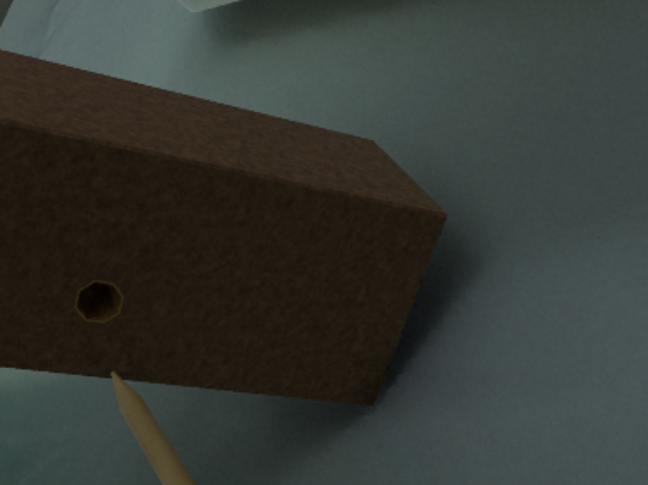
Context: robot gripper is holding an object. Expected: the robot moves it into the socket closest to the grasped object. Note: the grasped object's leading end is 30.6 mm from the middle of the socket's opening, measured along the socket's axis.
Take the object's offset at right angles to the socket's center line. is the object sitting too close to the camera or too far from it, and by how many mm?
too close to the camera, 3.0 mm

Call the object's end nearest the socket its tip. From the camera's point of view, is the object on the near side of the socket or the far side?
The near side.

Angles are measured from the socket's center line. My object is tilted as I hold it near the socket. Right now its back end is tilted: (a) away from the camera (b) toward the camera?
b

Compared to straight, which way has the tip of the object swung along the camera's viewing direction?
Away from the camera

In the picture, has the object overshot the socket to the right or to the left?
It has overshot to the left.

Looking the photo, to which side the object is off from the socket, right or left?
Left
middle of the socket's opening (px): (99, 301)
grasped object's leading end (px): (112, 373)
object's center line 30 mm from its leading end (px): (165, 461)
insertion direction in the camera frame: [-0.37, -0.56, 0.74]
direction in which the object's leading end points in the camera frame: [-0.46, -0.50, 0.73]
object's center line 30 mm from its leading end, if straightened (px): (148, 473)
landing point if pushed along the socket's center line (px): (84, 292)
